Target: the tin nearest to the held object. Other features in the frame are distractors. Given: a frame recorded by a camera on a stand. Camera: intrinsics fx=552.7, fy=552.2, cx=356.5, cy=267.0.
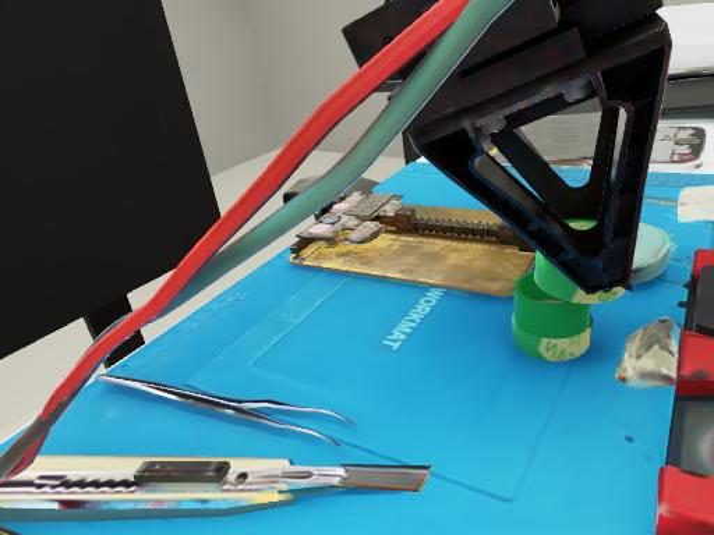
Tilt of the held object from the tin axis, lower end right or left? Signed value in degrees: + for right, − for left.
-4

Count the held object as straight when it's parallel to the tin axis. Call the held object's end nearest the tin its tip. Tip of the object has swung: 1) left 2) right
1

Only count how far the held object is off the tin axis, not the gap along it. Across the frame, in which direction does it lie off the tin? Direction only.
right

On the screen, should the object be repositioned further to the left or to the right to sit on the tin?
It should be repositioned further to the left.
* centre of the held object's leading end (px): [579, 279]
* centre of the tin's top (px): [552, 285]
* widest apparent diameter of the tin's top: 78 px
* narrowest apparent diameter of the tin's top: 37 px
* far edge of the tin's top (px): [553, 268]
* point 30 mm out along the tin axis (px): [553, 207]
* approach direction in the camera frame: [0.14, 0.88, 0.45]
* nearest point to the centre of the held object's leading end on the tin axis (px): [552, 278]
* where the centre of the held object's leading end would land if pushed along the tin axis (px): [578, 287]
